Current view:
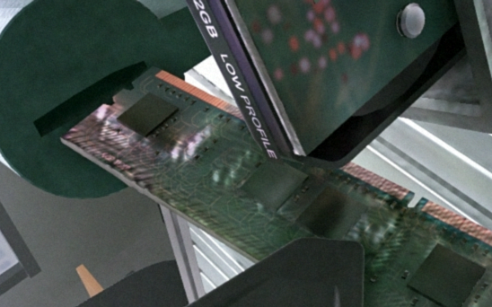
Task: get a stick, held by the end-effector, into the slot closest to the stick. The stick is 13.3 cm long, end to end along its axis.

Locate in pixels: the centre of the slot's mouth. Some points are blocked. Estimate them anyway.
(93, 96)

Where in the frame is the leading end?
(109, 102)

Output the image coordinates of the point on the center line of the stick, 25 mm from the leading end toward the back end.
(187, 145)

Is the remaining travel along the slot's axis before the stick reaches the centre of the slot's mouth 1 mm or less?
No

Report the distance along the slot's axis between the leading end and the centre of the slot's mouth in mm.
11 mm

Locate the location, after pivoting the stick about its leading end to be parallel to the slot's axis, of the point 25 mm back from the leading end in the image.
(155, 116)

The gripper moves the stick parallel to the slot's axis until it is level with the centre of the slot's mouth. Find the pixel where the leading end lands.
(92, 96)

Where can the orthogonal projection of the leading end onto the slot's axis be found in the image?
(110, 101)

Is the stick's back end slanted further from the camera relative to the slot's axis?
Yes

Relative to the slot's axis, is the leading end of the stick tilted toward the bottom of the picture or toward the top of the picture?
Up

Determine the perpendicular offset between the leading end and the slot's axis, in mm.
0 mm
